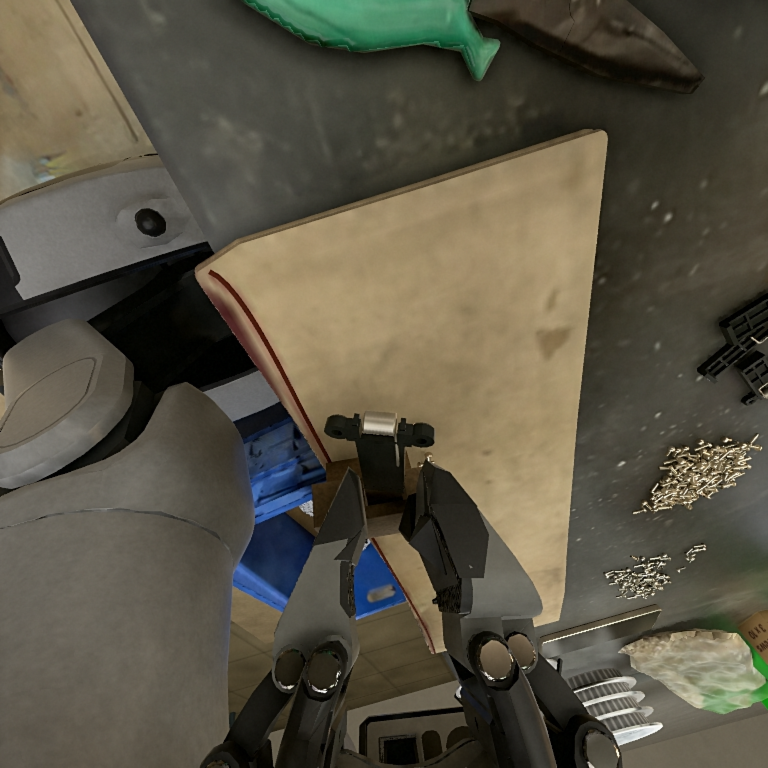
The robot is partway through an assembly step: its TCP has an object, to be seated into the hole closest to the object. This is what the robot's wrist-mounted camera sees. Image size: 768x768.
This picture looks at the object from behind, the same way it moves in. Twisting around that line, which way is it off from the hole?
Clockwise.
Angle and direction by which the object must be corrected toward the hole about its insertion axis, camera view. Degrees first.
16° counterclockwise
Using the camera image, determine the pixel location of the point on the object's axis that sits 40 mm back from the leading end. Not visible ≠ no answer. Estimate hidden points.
(381, 432)
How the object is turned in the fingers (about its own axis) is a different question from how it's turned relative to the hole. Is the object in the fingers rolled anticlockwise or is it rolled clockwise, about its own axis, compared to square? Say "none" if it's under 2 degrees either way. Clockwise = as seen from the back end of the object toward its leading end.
Clockwise
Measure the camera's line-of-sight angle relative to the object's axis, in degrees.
22 degrees
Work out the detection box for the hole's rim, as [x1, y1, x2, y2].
[363, 477, 407, 506]
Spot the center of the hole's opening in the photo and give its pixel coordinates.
(385, 491)
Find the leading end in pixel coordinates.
(385, 484)
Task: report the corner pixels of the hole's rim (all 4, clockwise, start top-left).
(363, 484), (403, 477), (407, 499), (365, 506)
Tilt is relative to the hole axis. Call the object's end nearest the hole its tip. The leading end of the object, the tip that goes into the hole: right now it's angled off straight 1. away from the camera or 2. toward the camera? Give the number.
2
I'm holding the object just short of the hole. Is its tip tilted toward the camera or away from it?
Toward the camera.
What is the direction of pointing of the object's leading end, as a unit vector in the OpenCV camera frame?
[0.03, 0.61, 0.79]
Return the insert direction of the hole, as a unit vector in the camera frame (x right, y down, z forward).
[0.02, 0.53, 0.85]
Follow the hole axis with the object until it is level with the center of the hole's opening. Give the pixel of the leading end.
(385, 491)
